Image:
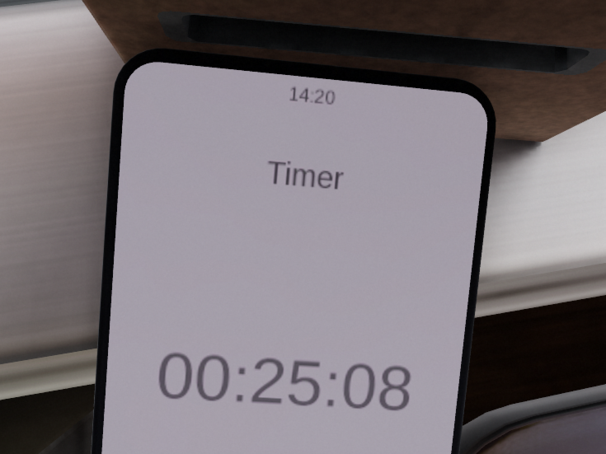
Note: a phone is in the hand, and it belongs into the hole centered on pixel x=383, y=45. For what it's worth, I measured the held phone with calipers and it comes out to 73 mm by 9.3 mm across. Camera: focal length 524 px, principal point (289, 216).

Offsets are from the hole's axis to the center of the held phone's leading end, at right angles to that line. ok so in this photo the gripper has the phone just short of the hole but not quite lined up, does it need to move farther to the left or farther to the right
farther to the right
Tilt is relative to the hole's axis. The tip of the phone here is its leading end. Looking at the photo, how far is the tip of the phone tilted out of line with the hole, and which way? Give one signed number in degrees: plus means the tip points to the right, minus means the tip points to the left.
2°
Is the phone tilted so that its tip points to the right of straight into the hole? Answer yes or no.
yes
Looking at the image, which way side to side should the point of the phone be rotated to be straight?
Left
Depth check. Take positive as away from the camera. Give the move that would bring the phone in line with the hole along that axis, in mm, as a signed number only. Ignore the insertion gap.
-2
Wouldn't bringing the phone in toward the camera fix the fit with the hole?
Yes
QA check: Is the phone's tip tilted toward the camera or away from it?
The tip is tilted 11° toward the camera.
